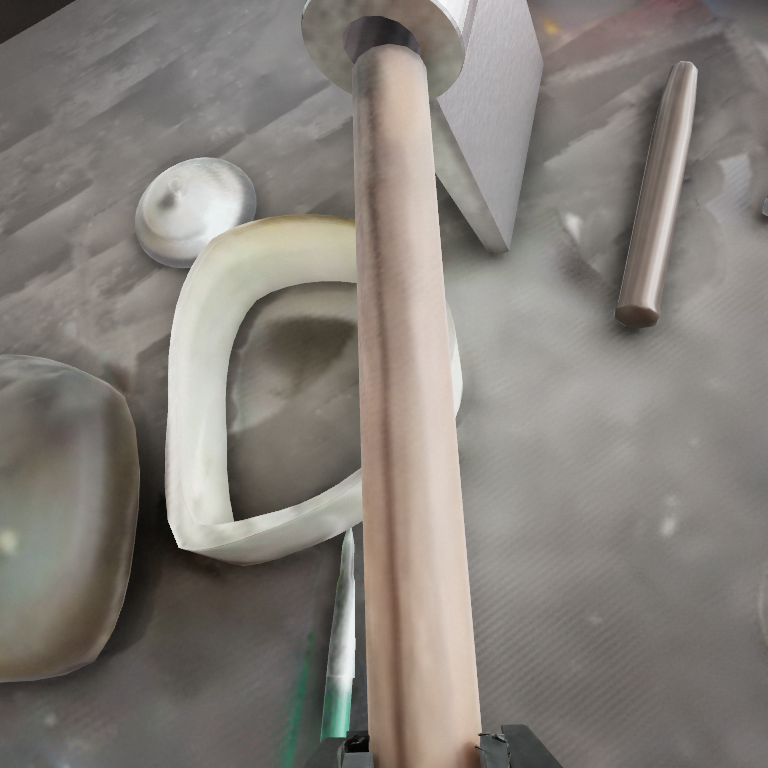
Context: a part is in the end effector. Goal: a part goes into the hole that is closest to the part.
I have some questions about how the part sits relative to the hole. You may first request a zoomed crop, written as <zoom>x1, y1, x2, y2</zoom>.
<zoom>180, 0, 620, 440</zoom>
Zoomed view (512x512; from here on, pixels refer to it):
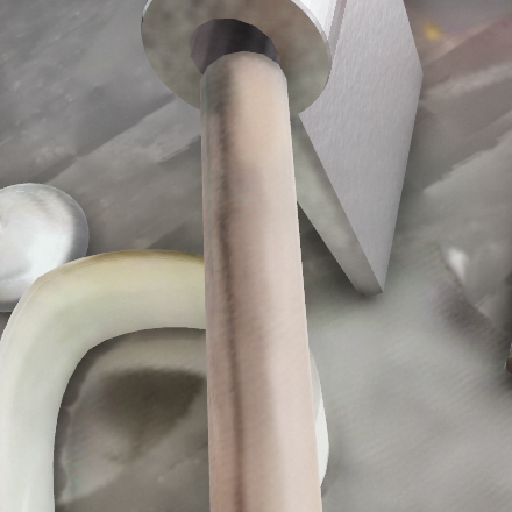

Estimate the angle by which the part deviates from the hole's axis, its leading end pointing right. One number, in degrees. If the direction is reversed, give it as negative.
-13

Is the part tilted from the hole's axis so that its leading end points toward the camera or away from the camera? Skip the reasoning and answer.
Away

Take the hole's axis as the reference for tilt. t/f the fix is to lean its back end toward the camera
false

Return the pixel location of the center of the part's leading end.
x=243, y=88

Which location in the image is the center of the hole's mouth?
x=234, y=56

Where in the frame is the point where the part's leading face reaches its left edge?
x=199, y=81

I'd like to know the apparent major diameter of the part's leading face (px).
87 px

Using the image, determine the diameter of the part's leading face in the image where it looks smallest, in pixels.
70 px

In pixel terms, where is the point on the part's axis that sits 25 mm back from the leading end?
x=251, y=248

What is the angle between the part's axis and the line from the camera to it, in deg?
42 degrees

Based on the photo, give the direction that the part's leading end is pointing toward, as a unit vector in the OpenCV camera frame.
[-0.04, -0.91, 0.40]

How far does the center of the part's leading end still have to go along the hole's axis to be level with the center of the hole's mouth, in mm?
4.4 mm

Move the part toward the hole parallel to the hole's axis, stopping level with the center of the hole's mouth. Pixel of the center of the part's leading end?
x=250, y=60

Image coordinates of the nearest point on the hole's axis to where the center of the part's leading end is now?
x=227, y=84
